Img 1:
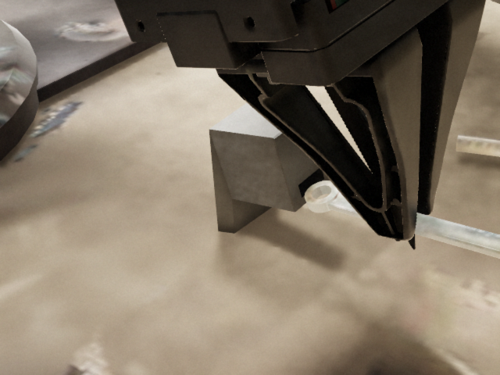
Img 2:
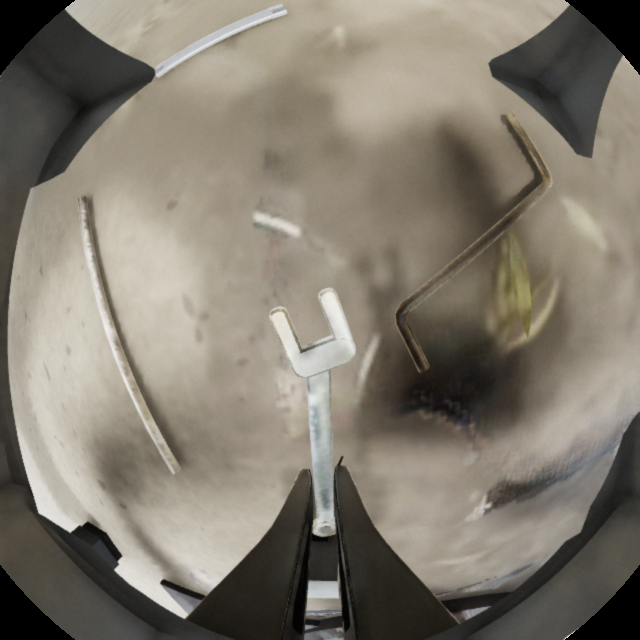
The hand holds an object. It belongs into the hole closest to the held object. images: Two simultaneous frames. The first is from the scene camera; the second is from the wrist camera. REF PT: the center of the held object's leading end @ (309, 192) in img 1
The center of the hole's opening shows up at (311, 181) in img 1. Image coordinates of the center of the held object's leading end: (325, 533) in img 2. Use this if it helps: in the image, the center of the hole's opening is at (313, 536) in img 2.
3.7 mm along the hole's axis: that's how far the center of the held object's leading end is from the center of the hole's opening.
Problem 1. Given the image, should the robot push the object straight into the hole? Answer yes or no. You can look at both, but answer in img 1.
No. Swing the object's tail end 4° up in the image, pivoting on its leading end. Twist it 9° clockwise, as seen from its tail end. Shift the object 4 mm up in the image and 4 mm farther from the camera. Then slide it straight in.
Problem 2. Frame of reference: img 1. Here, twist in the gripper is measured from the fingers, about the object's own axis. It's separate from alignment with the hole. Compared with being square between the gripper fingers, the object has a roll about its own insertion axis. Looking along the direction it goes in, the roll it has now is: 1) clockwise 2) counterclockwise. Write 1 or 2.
2
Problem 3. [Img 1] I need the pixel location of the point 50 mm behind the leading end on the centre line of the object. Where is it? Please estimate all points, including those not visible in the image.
(430, 226)
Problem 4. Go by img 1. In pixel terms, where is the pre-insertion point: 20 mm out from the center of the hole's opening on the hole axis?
(356, 189)
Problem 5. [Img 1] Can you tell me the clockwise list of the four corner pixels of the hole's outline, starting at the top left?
(298, 185), (321, 166), (324, 178), (301, 197)
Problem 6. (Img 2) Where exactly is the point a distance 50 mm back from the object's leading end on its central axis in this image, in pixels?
(322, 461)
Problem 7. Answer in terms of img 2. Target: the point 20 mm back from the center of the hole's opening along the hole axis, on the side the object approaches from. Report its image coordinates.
(309, 516)
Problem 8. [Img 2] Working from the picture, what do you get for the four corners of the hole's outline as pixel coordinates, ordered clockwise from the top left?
(300, 531), (328, 532), (328, 541), (299, 540)
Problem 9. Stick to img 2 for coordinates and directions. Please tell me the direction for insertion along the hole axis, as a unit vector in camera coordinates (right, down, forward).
[0.07, 0.95, 0.31]
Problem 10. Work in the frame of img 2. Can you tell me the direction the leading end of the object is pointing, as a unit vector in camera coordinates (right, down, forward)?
[0.04, 0.96, 0.26]
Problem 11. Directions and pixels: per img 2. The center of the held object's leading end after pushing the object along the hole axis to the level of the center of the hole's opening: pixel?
(326, 536)
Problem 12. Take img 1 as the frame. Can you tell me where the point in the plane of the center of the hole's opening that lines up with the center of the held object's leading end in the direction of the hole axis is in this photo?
(301, 191)
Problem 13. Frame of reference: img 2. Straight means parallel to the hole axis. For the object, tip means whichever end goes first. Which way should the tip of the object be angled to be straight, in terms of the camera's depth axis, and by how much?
Away from the camera, 3°
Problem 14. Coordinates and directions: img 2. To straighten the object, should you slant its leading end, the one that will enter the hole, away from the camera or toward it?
away
